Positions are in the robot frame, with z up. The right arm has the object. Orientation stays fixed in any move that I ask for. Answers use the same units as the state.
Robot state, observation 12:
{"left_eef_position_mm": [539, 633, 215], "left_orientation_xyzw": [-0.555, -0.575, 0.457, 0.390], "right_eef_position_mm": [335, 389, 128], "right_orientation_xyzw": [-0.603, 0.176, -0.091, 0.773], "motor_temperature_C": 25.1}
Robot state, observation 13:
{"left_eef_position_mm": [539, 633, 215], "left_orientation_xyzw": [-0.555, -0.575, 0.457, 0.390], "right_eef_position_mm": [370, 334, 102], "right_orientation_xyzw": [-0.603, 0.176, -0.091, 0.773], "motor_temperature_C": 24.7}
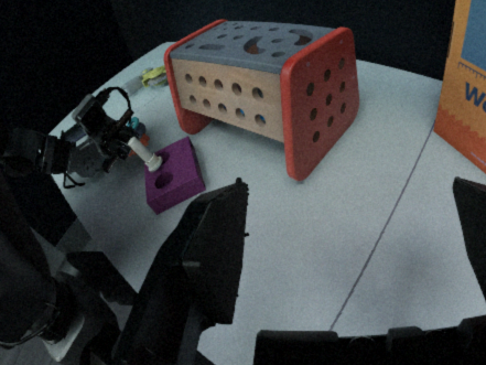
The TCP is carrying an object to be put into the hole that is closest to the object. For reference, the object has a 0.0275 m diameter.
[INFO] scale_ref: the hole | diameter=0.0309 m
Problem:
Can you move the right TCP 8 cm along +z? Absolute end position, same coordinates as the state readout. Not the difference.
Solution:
[370, 334, 182]
